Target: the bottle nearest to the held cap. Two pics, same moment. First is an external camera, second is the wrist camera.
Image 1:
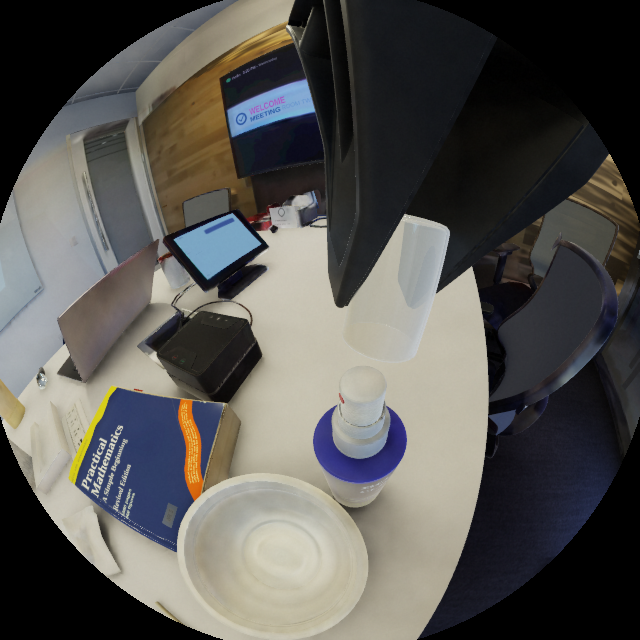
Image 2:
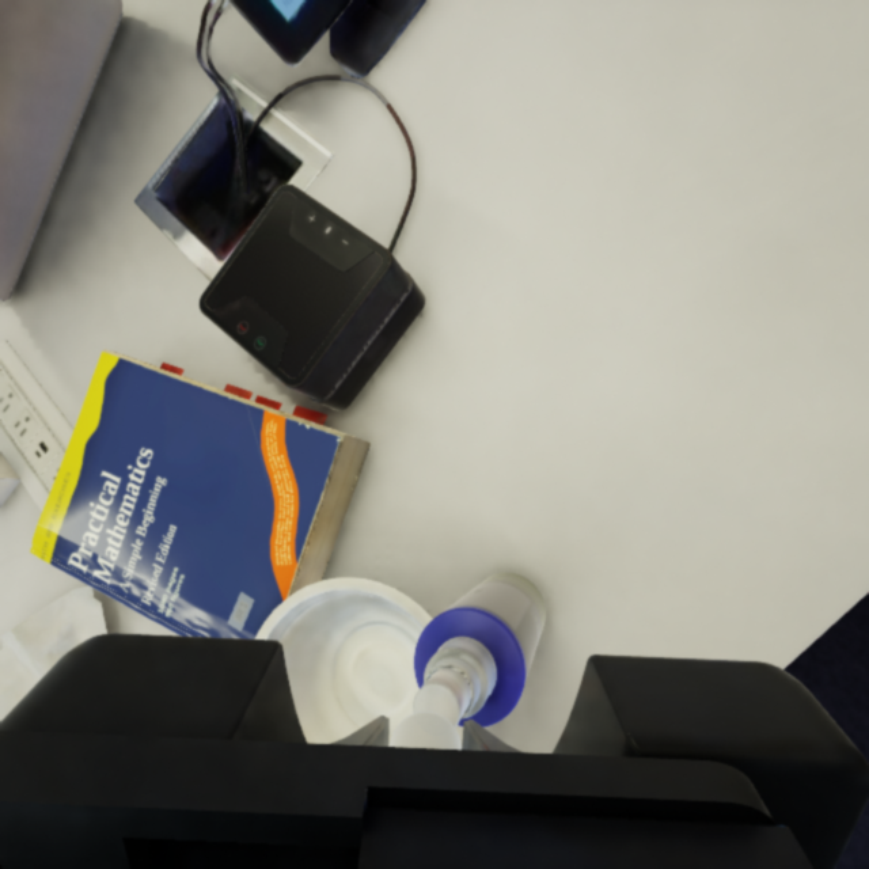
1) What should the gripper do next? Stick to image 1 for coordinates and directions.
Swing the held cap's tail end 11 degrees to the left and 14 degrees toward the viewer, pivoting on its leading end. Shift the held cap 5 mm to the left and 1 mm away from the viewer. Then push it straight on.
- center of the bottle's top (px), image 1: (362, 382)
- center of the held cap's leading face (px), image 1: (379, 339)
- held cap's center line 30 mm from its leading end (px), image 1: (404, 232)
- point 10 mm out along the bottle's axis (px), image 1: (363, 364)
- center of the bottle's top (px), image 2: (435, 710)
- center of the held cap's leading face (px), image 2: (425, 751)
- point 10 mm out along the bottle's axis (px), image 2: (427, 721)
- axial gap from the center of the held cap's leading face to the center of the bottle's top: 23 mm
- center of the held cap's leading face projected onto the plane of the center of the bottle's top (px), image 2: (444, 722)
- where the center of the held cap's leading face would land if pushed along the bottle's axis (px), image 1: (375, 386)

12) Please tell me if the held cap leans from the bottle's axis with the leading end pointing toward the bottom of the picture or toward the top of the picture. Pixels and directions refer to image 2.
down

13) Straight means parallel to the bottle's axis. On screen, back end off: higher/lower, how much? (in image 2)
Higher, 7°

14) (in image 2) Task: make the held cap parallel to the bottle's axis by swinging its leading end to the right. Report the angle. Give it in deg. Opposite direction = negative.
16
